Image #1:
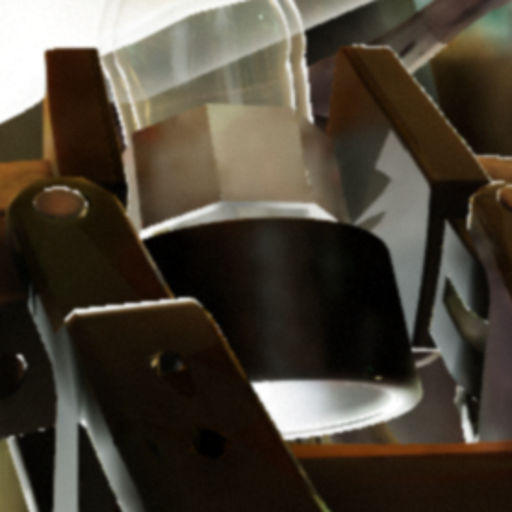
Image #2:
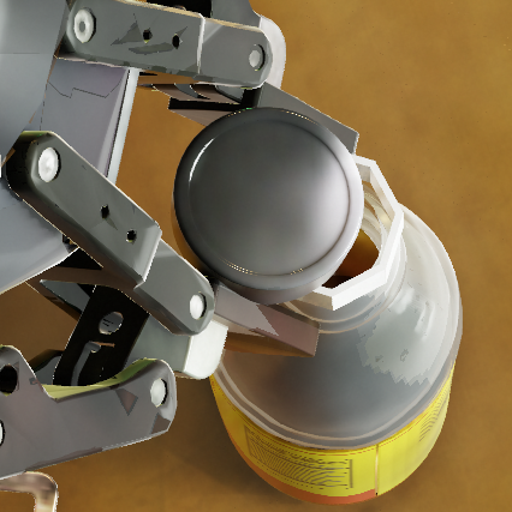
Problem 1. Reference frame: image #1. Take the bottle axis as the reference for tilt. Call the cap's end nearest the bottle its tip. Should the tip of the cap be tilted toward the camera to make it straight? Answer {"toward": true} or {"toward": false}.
{"toward": false}
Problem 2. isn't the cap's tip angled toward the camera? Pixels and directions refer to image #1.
yes
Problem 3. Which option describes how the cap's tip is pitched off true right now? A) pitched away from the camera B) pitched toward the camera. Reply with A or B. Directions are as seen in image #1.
B
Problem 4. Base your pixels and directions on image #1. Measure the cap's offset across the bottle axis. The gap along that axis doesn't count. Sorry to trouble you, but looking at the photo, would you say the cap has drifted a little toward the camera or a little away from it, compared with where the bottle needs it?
toward
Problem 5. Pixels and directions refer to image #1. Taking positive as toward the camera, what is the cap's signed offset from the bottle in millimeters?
+11.8 mm
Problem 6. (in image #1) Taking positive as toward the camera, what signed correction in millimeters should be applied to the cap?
-11.8 mm
